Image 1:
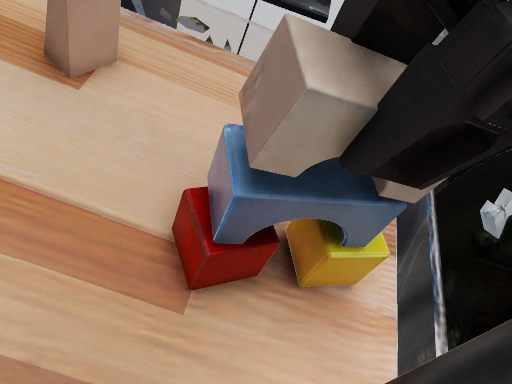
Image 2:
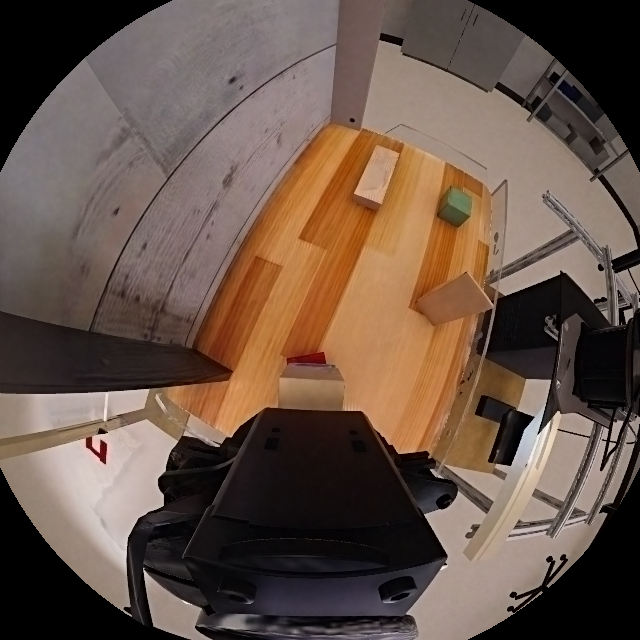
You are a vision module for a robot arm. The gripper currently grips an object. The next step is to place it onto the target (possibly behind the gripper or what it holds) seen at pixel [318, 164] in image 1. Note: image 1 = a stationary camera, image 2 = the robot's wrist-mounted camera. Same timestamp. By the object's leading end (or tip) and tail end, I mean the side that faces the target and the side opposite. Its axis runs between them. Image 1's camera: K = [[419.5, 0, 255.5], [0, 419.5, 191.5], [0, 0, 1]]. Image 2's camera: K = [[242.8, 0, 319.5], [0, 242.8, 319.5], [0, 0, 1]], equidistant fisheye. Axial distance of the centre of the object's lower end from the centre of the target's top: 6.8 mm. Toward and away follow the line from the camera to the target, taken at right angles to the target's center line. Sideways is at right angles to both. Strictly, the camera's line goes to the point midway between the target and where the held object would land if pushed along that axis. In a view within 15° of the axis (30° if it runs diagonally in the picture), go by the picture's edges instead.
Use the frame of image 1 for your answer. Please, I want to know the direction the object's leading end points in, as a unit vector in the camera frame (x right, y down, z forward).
[-0.45, 0.57, 0.69]

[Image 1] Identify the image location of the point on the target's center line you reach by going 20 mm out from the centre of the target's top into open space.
(346, 121)

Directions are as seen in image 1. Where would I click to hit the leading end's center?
(329, 151)

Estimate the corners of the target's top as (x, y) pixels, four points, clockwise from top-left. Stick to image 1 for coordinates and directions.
(225, 121), (383, 141), (410, 206), (234, 194)

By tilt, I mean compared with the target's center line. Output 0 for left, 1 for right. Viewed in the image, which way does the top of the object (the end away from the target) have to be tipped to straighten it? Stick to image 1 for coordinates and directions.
0

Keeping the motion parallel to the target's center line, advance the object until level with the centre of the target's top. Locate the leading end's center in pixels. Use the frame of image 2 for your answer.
(309, 414)

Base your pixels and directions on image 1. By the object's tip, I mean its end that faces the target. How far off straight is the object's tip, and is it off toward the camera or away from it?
6°, toward the camera

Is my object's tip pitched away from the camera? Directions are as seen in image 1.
No.

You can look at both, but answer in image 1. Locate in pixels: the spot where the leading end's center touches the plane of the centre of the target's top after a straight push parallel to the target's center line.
(320, 164)

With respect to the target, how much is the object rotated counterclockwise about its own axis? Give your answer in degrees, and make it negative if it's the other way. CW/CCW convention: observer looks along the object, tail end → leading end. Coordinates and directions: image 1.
-1

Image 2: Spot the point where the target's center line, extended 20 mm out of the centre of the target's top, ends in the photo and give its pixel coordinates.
(309, 421)

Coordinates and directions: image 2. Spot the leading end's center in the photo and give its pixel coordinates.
(309, 416)

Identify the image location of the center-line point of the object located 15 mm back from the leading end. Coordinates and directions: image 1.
(358, 118)

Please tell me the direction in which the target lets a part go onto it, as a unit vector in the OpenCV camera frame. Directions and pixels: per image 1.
[-0.30, 0.58, 0.76]

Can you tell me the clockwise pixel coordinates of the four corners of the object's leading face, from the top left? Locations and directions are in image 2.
(286, 364), (338, 367), (330, 460), (283, 458)

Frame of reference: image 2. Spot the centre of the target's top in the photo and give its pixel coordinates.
(309, 413)
